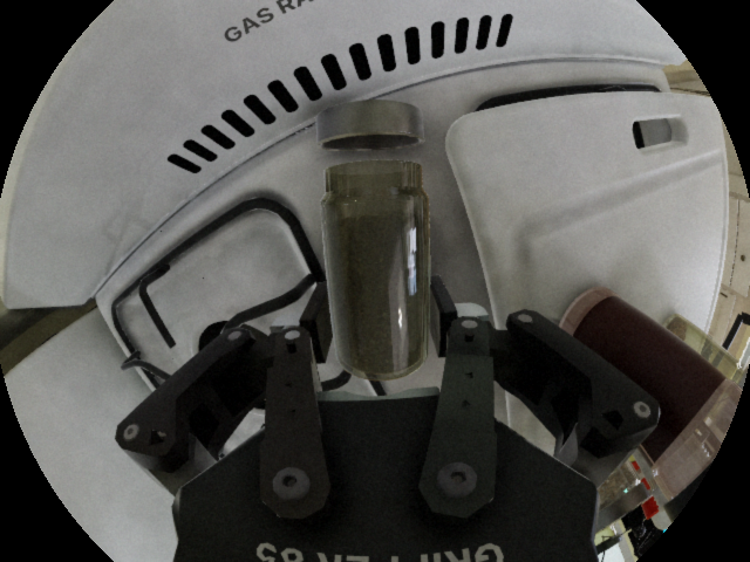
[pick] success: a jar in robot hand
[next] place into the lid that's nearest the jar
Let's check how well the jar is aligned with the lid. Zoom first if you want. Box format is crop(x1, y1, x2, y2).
crop(140, 60, 530, 450)
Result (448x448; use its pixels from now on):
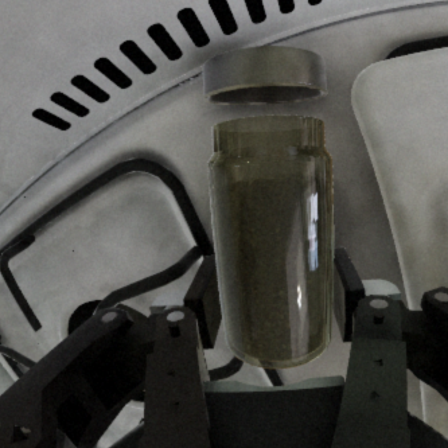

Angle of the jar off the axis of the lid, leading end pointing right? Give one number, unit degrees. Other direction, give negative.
0

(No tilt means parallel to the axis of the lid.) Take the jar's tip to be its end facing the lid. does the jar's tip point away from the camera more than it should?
yes

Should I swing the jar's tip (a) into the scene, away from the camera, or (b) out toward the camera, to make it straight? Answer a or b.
b

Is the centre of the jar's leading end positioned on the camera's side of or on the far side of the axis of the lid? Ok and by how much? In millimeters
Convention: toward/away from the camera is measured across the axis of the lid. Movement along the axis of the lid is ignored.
Can't tell exactly from this view: somewhere between 5 mm to the camera's side and 9 mm to the far side. A closer look or another angle would help.
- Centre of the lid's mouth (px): (265, 96)
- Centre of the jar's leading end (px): (267, 124)
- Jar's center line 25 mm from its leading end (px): (271, 192)
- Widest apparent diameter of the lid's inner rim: 112 px
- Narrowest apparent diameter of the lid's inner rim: 17 px
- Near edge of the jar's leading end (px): (267, 114)
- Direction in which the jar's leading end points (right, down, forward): [-0.05, -0.96, -0.27]
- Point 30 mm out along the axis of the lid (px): (269, 174)
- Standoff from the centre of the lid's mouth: 11 mm
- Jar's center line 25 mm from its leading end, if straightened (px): (271, 191)
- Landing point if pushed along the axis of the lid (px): (266, 94)
